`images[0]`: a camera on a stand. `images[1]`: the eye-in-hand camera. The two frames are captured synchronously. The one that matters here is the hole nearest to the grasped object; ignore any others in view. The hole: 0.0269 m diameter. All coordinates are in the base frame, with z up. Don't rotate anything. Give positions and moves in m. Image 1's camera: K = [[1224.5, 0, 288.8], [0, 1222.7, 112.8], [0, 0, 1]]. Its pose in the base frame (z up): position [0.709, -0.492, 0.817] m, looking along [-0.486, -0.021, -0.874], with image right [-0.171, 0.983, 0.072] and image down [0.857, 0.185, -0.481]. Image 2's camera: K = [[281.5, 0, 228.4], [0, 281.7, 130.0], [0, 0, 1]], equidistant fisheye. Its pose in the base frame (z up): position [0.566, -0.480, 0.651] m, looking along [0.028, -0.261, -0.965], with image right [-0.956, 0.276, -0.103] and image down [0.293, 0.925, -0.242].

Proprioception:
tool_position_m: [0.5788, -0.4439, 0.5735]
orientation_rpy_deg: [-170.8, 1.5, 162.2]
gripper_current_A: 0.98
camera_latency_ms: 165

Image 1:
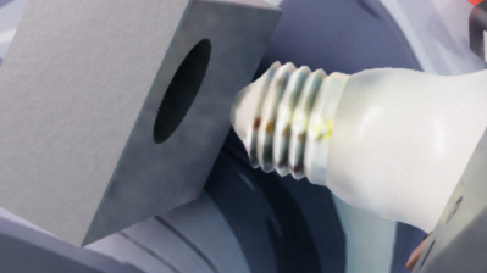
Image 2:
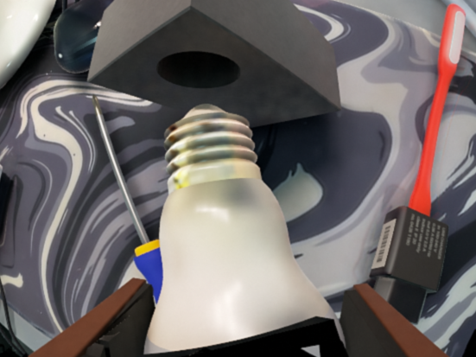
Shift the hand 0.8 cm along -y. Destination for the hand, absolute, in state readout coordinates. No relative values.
[0.5788, -0.4519, 0.5735]
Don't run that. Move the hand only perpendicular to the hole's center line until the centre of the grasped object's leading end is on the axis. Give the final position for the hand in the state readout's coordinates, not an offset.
[0.5810, -0.4446, 0.5739]
